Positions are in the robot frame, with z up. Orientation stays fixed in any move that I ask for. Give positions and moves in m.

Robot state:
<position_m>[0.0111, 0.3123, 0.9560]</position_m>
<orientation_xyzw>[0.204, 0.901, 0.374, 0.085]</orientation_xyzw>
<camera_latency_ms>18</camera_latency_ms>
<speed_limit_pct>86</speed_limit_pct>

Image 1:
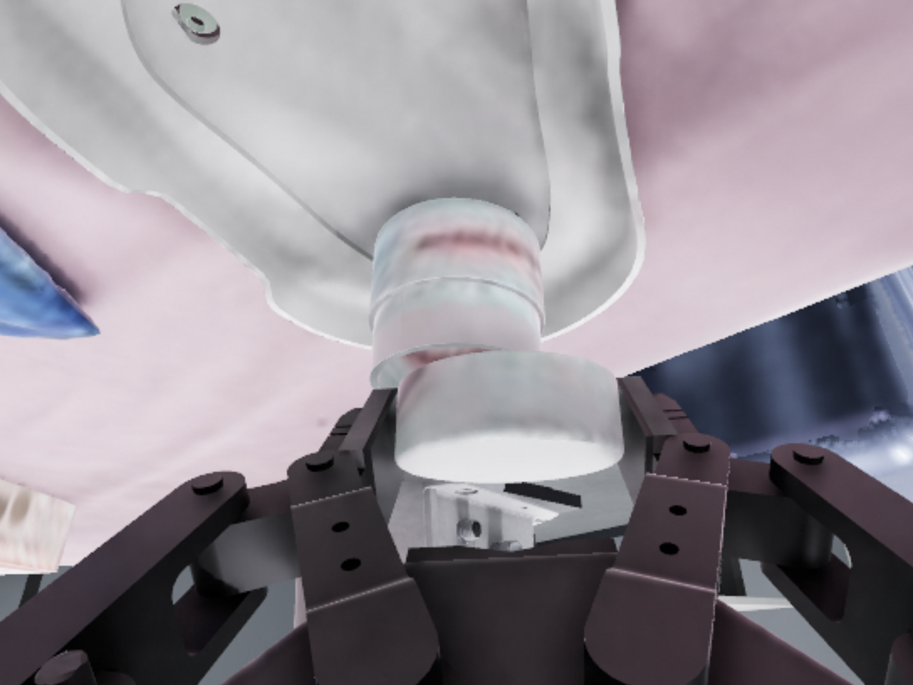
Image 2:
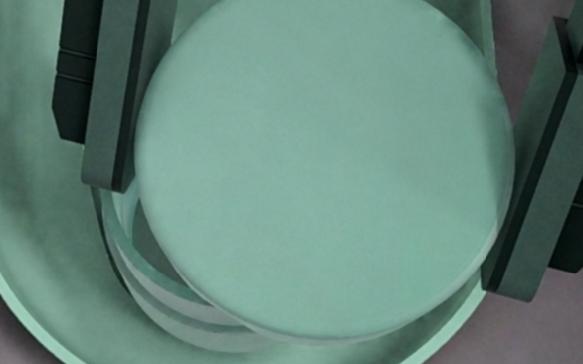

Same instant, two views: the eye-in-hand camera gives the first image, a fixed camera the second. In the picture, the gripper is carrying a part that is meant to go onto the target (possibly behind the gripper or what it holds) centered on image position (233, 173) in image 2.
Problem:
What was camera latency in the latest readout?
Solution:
18 ms
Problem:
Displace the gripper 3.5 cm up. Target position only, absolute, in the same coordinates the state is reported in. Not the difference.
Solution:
[0.0111, 0.3123, 0.9910]
